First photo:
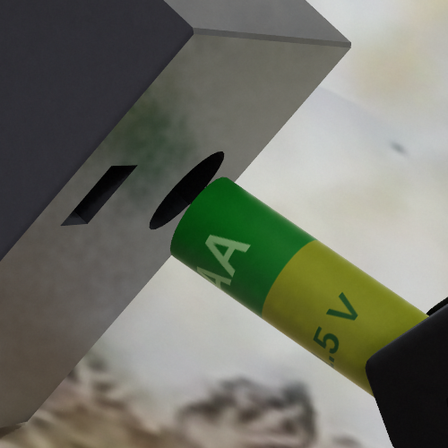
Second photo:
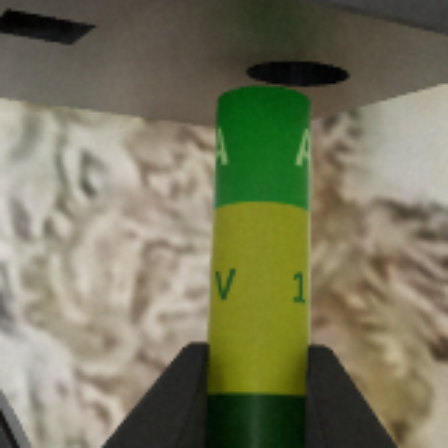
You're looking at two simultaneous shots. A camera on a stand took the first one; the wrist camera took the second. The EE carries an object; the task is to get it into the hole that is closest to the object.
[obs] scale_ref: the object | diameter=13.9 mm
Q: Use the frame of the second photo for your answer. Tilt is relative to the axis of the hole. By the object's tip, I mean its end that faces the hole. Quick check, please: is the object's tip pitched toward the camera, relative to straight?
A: No
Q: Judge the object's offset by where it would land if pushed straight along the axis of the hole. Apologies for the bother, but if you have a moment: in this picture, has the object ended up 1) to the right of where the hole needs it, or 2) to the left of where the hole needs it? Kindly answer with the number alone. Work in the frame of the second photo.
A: 2
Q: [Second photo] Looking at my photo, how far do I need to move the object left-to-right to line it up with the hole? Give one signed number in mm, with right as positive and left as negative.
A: +4.8 mm
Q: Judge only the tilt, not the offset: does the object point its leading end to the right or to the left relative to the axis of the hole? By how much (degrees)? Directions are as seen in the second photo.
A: Left, 1°
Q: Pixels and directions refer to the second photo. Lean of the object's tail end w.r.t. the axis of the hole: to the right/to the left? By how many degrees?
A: Right, 1°
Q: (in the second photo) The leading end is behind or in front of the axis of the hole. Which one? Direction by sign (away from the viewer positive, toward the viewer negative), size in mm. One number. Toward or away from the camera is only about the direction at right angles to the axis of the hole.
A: -2.2
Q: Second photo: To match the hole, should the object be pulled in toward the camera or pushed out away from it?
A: Pushed out
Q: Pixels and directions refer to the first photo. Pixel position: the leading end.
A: (192, 212)
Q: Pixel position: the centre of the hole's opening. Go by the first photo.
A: (186, 190)
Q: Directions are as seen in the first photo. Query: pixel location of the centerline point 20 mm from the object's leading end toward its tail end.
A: (300, 287)
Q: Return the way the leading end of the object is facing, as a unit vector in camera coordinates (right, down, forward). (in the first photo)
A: [-0.78, -0.54, 0.32]
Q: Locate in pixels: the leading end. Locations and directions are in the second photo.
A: (264, 95)
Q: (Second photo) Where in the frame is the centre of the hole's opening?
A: (297, 74)
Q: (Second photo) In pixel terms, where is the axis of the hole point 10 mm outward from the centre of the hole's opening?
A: (295, 139)
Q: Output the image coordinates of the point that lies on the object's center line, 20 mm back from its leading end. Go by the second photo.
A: (261, 226)
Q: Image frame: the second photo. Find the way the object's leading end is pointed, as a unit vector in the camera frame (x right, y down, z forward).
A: [0.02, -0.95, 0.30]
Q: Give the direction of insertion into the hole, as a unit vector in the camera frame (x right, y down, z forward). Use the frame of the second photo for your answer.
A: [0.04, -0.99, 0.12]
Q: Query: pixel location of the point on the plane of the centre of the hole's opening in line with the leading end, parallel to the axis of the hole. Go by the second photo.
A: (265, 69)
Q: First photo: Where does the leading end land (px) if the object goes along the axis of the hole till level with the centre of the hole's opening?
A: (173, 193)
